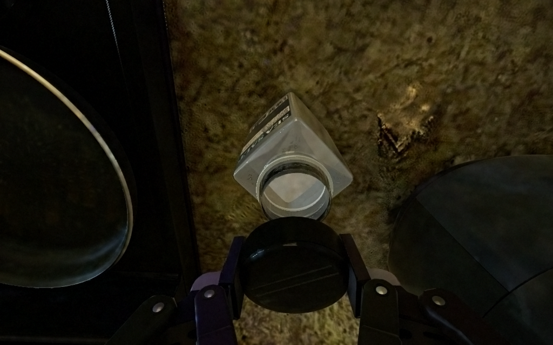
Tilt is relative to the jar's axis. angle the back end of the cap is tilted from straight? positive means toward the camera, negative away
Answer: -5°
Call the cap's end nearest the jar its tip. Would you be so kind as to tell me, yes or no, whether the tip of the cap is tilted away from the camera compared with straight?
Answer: No
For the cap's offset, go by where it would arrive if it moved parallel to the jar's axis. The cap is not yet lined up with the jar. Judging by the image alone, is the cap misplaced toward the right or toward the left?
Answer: Toward the left
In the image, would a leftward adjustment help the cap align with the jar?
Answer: No
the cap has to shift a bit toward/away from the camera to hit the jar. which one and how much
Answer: toward, 8.6 mm
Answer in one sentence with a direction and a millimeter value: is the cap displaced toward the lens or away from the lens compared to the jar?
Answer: It is displaced 8.6 mm away from the lens.
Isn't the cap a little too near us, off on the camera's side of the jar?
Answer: No
